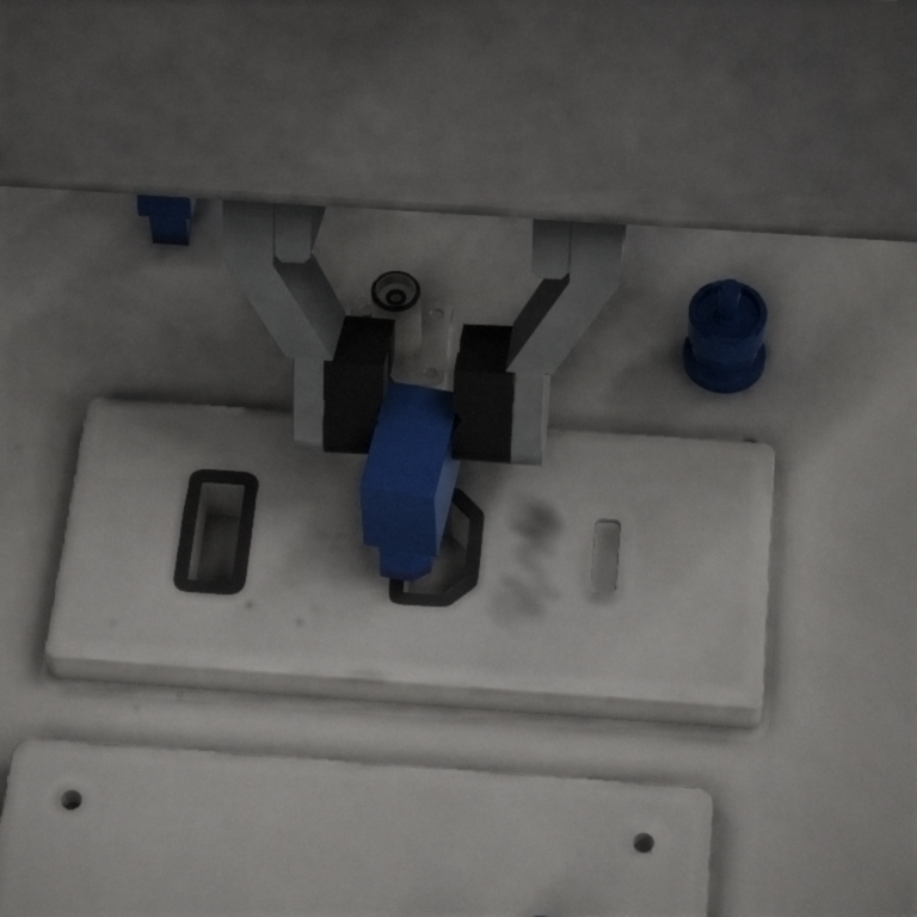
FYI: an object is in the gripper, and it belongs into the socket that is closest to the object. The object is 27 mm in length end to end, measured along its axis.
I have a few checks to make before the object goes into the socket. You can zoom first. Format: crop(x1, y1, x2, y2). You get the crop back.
crop(310, 380, 560, 630)
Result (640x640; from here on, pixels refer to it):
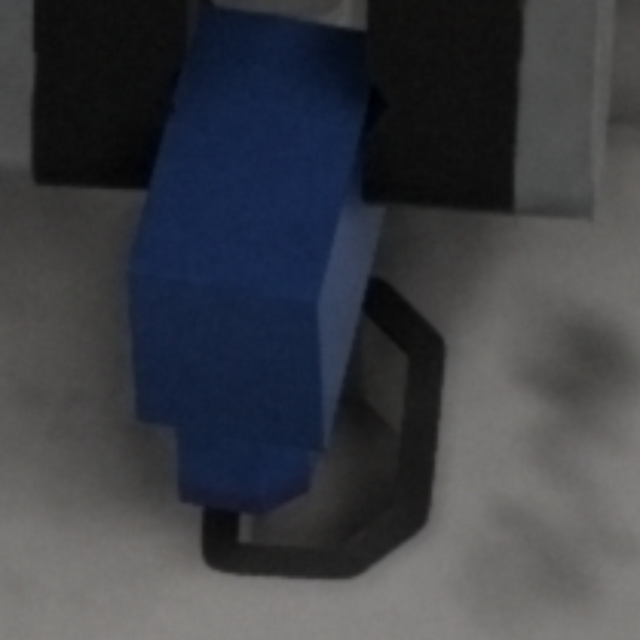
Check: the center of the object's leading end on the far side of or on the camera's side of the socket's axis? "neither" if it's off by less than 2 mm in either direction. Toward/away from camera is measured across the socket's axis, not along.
neither
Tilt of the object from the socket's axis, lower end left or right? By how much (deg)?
0 degrees
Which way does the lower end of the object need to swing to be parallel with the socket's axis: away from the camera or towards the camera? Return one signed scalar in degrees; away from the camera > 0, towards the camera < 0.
4
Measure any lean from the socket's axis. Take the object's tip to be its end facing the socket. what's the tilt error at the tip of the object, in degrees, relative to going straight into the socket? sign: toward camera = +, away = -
+4°
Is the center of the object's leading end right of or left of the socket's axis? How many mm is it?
Left, 4 mm
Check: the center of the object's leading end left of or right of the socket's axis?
Left
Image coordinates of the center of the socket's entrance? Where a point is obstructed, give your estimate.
[325, 423]
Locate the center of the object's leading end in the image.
[269, 401]
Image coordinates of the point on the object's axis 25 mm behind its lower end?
[260, 169]
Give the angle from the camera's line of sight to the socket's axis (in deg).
31 degrees
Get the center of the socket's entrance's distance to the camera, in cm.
58.3 cm
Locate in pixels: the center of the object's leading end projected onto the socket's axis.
[324, 395]
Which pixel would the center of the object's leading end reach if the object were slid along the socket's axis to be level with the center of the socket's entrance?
[270, 428]
